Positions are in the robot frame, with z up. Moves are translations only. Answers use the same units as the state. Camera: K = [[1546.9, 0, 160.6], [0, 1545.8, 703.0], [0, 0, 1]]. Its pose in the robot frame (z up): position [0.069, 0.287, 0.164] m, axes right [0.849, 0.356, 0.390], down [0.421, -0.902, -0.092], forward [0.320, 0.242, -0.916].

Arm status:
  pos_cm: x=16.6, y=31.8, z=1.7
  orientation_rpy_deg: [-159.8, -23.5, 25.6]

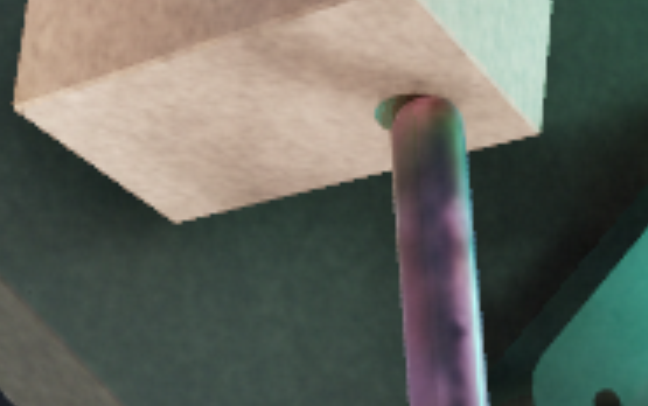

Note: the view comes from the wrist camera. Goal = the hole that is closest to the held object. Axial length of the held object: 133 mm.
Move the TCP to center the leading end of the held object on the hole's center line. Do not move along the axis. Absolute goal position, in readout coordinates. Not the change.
x=16.7, y=31.8, z=1.2
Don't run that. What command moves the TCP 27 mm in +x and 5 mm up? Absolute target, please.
x=19.3, y=31.8, z=2.2
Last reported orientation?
[-159.8, -23.5, 25.6]
